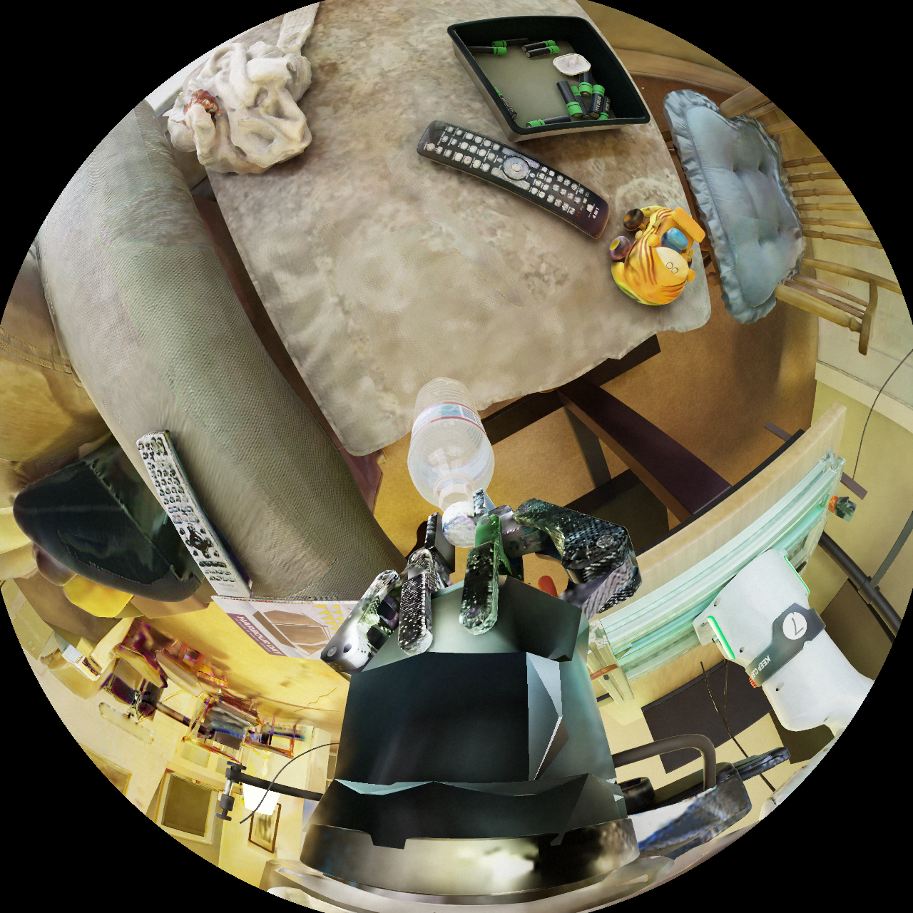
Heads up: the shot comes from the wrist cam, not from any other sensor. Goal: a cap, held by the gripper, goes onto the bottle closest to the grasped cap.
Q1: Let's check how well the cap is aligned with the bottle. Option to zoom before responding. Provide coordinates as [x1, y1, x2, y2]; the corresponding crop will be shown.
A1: [430, 470, 530, 570]
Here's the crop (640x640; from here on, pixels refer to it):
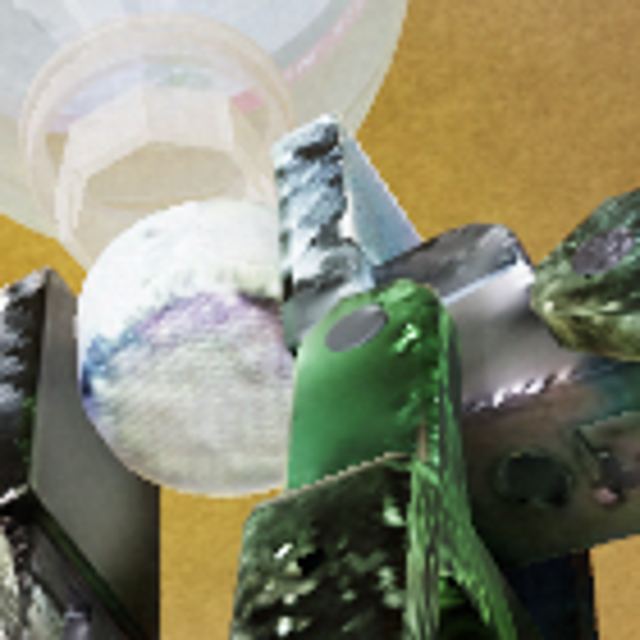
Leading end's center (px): [222, 321]
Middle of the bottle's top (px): [169, 218]
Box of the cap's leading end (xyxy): [77, 198, 366, 435]
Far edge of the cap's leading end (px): [237, 435]
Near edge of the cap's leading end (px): [206, 198]
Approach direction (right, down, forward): [-0.08, -0.48, 0.88]
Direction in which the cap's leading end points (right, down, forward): [-0.02, -0.39, 0.92]
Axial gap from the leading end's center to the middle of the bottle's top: 11.8 mm
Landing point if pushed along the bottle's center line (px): [210, 243]
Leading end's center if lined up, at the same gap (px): [178, 295]
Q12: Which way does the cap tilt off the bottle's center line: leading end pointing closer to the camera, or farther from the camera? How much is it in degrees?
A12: Farther, 5.7 degrees
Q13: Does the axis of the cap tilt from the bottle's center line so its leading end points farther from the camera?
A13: Yes
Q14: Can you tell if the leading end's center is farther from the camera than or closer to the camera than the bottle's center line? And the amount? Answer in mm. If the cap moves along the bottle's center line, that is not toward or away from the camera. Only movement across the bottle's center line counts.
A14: Farther, 3.8 mm
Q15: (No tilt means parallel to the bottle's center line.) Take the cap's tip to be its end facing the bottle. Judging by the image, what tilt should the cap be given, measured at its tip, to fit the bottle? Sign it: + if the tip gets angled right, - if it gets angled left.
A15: -2.4°
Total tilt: 6.1 degrees
